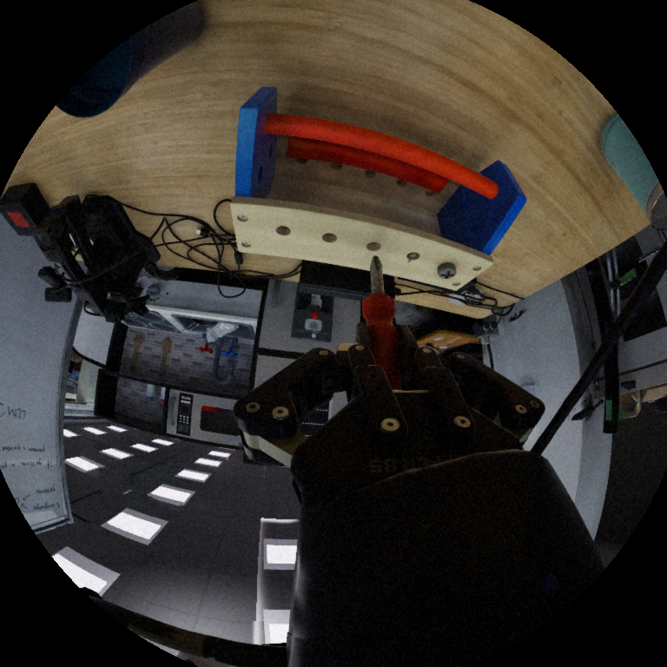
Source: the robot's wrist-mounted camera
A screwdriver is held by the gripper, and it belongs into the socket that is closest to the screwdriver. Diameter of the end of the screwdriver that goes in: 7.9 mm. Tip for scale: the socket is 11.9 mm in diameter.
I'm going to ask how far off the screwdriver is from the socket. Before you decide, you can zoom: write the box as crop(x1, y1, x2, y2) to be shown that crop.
crop(320, 210, 420, 310)
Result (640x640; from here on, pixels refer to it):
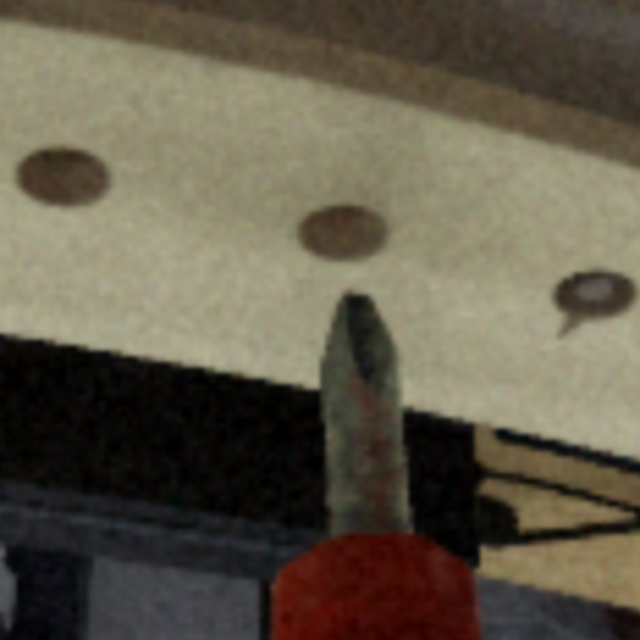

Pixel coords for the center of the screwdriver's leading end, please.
[354, 301]

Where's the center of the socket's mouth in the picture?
[343, 234]

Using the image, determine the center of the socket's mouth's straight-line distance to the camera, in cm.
22.7 cm

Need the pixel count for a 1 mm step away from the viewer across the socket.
4.3

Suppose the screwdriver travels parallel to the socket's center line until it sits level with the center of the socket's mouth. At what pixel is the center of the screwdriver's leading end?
[352, 250]

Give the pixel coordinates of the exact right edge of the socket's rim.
[386, 234]

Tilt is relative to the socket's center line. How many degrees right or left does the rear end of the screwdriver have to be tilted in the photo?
2° left.

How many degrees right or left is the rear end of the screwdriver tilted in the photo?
2° right.

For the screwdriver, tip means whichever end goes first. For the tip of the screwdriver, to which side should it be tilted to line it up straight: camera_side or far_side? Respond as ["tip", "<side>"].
["tip", "camera_side"]

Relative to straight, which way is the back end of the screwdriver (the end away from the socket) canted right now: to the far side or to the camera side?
Camera side

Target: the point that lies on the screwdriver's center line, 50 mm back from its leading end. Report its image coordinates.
[373, 583]

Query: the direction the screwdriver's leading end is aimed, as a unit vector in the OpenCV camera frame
[0.06, -0.86, 0.50]

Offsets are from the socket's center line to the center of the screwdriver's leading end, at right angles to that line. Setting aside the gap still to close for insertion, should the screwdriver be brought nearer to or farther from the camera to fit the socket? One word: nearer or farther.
nearer

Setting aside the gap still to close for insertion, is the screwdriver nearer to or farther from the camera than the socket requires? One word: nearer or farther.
farther

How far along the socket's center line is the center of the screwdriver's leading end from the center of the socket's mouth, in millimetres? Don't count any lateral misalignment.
9.0 mm

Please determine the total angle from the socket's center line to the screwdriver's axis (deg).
13 deg
